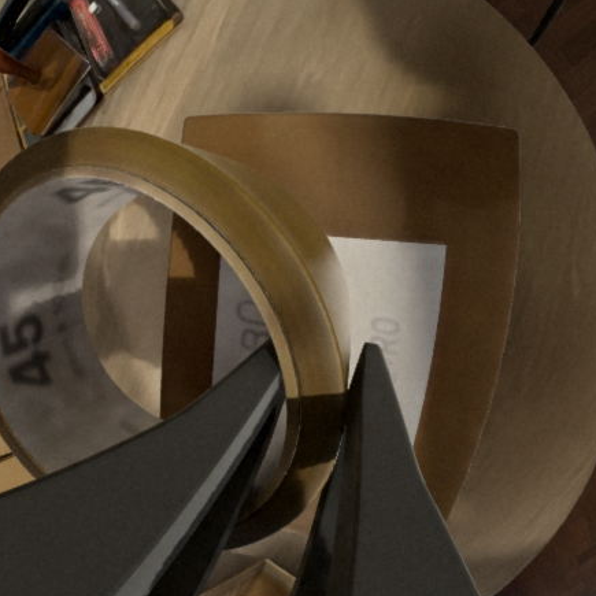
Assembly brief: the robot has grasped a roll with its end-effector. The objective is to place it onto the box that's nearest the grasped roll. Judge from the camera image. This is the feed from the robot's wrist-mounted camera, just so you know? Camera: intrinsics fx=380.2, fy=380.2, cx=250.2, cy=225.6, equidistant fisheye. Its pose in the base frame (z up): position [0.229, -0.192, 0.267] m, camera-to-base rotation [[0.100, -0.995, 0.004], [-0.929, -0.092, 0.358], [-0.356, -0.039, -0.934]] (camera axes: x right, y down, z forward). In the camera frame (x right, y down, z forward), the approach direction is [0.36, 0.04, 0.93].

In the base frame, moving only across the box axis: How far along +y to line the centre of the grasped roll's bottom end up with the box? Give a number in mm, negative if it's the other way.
-37
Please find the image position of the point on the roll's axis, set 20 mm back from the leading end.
(149,341)
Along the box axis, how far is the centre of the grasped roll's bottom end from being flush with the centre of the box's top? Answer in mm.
16 mm
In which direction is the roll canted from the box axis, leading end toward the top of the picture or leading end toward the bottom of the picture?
up
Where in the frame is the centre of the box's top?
(317,361)
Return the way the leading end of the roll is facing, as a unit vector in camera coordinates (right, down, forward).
[0.27, -0.06, 0.96]
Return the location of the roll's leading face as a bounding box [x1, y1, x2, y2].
[63, 154, 351, 452]
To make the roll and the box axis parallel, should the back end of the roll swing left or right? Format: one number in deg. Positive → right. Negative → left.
-5
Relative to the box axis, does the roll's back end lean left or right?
right
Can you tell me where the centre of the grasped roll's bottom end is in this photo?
(184,319)
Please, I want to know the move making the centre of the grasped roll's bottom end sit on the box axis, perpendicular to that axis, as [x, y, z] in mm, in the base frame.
[-9.6, -37.0, 0.0]
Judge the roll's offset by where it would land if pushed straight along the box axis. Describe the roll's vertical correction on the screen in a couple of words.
Move it down
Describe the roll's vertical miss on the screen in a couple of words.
Too far up
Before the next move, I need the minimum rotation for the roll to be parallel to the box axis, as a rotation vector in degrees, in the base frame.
[-6, 5, 0]
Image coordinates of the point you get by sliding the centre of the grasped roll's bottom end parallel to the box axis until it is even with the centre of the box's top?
(208,310)
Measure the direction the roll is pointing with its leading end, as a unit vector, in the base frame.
[0.09, 0.10, -0.99]
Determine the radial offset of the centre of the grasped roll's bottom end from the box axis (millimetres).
38 mm
